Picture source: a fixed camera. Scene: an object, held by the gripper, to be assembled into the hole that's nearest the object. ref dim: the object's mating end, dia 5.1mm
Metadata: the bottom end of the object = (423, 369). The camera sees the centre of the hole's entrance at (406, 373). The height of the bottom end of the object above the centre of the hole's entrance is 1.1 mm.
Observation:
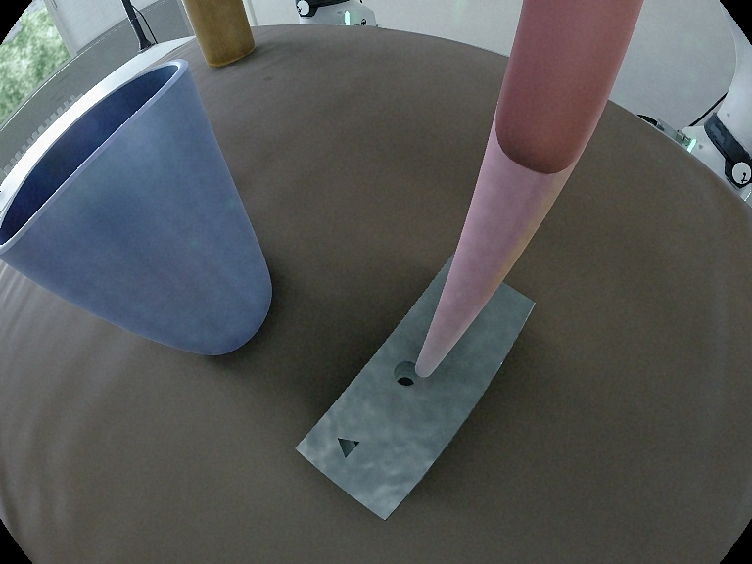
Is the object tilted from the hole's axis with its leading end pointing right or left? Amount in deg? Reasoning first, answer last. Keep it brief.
Leading end at (423, 369)
50 mm back along its center line: (465, 292)
If it were straight, that would be at (453, 285)
The difference has a component of 11.7 px right
At about 8.16 px/mm, that's 11.7 / 8.16 = 1.4 mm
Its top leans asin(1.4 / 50) = 2° that way, so its leading end points left
=> Left, 2°
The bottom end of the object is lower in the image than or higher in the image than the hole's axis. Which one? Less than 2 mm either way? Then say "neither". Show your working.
Leading end at (423, 369), hole at (406, 373)
Gap along the axis ≈ 1.1 mm
Pushed straight in, it lands at (422, 370)
Its miss has a component of 1.8 px up in the image
Scale that way ≈ 3.54 px/mm
Offset = 1.8 / 3.54 = 0.5 mm
=> neither
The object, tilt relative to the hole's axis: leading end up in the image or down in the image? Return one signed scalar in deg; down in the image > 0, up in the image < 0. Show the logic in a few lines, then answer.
Leading end at (423, 369)
50 mm back along its center line: (465, 292)
If it were straight, that would be at (453, 285)
The difference has a component of 7.9 px down in the image
At about 7.62 px/mm, that's 7.9 / 7.62 = 1.0 mm
Its top leans asin(1.0 / 50) = 1° that way, so its leading end points up in the image
=> -1
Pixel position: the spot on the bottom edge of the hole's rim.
(406, 385)
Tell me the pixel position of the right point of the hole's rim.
(419, 372)
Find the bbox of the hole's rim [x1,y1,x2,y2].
[393, 360, 419, 385]
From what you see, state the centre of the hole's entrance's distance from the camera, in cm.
8.5 cm
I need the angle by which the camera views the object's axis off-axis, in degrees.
12°
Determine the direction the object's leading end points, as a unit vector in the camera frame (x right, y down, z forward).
[0.04, 0.45, 0.89]
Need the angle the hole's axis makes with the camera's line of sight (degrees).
11°
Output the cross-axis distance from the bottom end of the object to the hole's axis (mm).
4.5 mm
